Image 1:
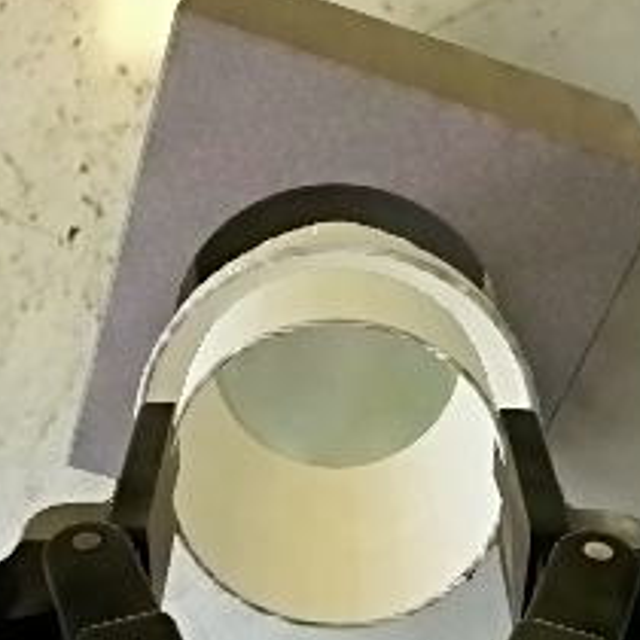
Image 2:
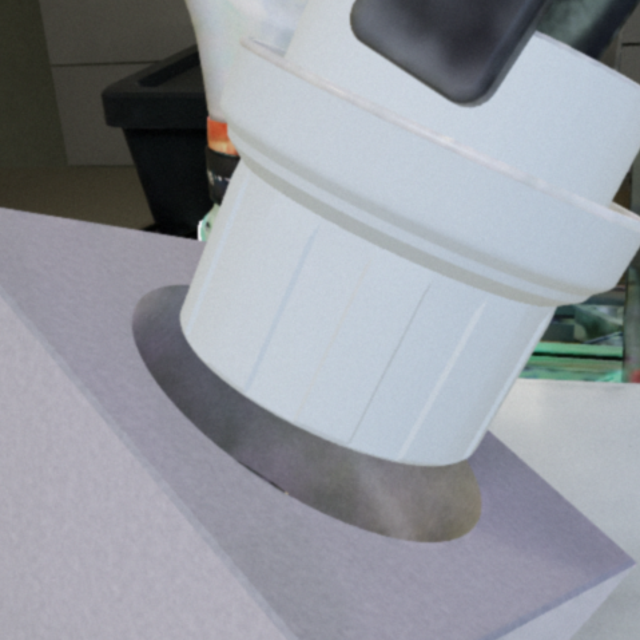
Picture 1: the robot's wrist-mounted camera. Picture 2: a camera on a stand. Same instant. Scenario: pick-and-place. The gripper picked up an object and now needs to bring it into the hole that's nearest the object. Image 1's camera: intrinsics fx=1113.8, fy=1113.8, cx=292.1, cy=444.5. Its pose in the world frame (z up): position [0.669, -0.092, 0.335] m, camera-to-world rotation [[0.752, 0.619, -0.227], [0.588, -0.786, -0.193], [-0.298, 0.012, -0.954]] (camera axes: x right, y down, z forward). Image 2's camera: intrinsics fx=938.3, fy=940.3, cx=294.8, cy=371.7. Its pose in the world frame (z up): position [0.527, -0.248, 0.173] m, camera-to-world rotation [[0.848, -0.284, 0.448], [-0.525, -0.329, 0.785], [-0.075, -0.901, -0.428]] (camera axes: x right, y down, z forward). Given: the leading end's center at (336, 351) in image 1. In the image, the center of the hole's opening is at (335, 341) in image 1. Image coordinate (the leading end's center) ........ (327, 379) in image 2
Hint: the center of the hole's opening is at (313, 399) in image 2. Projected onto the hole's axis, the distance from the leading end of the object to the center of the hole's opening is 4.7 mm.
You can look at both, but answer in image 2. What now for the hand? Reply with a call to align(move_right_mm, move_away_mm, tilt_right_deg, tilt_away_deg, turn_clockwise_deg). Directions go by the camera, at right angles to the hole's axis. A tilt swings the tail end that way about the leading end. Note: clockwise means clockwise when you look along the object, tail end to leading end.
align(0.0, -0.3, 7, -3, 0)
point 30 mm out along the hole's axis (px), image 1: (331, 409)
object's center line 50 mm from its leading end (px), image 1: (336, 447)
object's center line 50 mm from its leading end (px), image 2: (451, 118)
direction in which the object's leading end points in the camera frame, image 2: [-0.40, 0.86, 0.32]
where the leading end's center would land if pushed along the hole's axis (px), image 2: (314, 399)
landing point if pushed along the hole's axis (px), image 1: (336, 341)

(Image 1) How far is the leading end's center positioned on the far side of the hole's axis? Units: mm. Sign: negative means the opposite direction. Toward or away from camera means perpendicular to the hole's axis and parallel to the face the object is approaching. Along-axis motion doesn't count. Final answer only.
0.0

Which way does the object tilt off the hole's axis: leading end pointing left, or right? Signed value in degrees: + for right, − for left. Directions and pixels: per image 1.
-1.1
